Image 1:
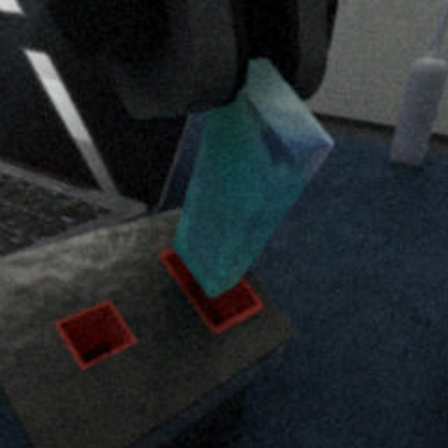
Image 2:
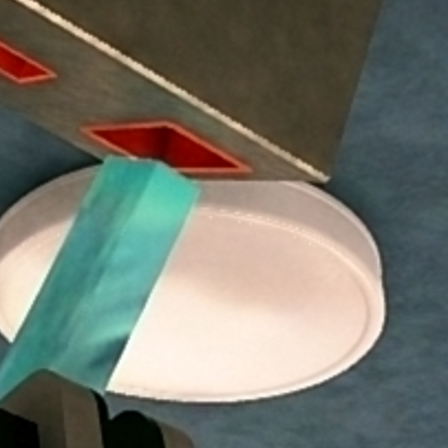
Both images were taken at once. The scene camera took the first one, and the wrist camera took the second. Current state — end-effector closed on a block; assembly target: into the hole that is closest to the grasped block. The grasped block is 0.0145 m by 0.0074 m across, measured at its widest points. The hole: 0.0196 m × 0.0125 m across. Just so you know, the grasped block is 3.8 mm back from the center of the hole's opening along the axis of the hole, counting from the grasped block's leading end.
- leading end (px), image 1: [204, 265]
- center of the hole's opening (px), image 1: [212, 280]
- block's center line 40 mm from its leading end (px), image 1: [274, 117]
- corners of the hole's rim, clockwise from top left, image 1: [164, 256], [210, 239], [258, 303], [214, 327]
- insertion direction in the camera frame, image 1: [-0.38, 0.49, 0.79]
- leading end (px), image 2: [153, 169]
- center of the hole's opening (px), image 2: [161, 148]
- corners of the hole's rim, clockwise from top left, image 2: [88, 131], [168, 126], [241, 168], [156, 168]
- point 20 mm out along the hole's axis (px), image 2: [110, 290]
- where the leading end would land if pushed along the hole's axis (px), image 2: [162, 143]
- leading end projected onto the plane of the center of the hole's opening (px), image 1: [201, 275]
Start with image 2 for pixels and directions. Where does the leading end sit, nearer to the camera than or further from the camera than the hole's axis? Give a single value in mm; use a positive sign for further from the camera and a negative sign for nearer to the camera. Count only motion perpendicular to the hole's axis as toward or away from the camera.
-2.8
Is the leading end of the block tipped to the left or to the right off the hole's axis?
right
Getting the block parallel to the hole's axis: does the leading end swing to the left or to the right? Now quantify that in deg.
left, 6°
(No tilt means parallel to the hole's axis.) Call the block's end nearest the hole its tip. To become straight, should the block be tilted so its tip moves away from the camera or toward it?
It should be tilted so its tip moves away from the camera.
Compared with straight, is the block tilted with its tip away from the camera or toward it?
It's tilted with its tip toward the camera.
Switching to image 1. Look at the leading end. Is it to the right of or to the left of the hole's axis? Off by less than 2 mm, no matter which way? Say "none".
left
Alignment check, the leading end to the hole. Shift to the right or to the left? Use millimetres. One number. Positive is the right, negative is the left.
2.8
